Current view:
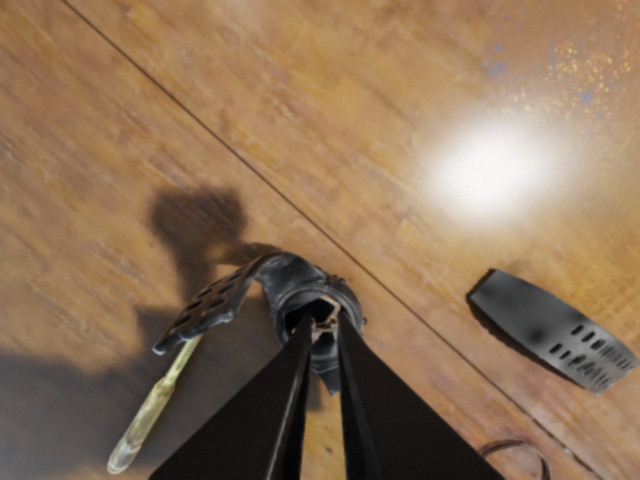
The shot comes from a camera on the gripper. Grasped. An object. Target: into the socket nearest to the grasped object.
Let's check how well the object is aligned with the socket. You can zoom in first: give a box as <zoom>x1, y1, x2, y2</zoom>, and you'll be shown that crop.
<zoom>250, 250, 390, 390</zoom>
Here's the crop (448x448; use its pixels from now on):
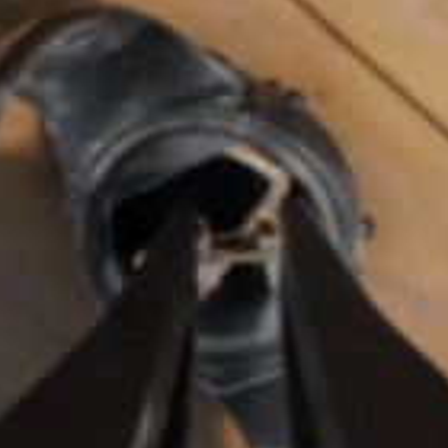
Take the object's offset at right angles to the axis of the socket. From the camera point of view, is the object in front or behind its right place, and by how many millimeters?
In front, 3.6 mm
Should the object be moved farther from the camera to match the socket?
Yes
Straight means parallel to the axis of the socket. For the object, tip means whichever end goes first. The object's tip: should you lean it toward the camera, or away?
away
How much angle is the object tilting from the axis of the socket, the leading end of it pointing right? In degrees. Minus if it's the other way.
-8
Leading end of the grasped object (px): [238, 242]
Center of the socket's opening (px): [209, 244]
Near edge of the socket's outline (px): [231, 140]
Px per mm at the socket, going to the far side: 5.7
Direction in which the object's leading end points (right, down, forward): [0.03, -0.53, 0.85]
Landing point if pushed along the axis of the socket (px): [240, 230]
